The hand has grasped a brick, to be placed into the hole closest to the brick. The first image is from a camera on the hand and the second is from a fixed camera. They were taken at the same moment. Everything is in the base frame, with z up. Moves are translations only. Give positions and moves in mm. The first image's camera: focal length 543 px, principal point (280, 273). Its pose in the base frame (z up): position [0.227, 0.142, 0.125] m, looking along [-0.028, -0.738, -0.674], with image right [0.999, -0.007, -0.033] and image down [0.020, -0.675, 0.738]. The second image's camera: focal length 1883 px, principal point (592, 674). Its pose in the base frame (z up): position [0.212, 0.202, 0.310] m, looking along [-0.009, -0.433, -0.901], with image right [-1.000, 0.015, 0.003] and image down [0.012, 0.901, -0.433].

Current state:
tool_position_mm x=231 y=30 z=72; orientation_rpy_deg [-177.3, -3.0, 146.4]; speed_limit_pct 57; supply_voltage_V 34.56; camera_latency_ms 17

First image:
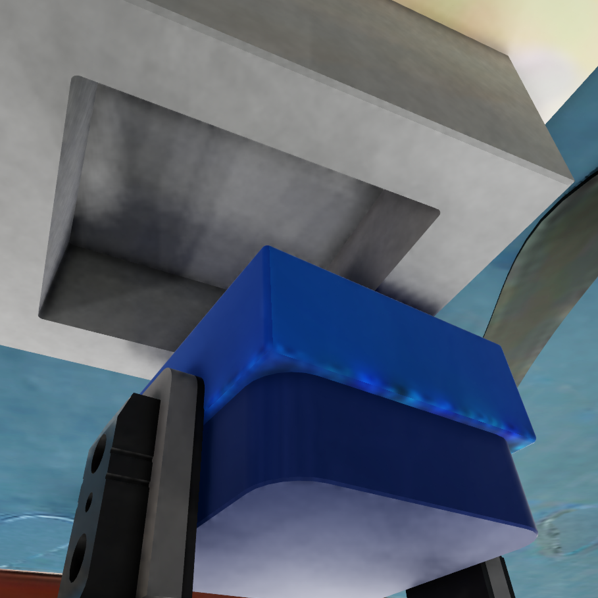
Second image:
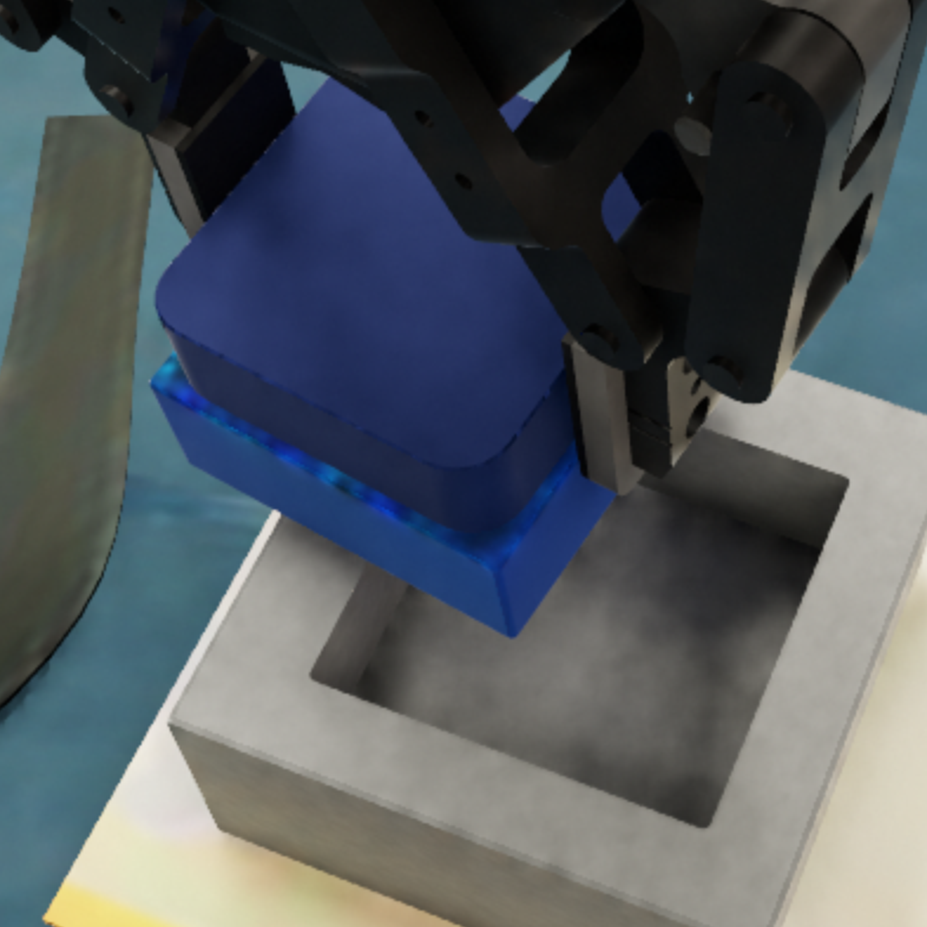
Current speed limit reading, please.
57%
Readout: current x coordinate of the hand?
231
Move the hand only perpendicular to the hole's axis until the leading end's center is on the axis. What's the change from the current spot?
x=-20 y=29 z=0
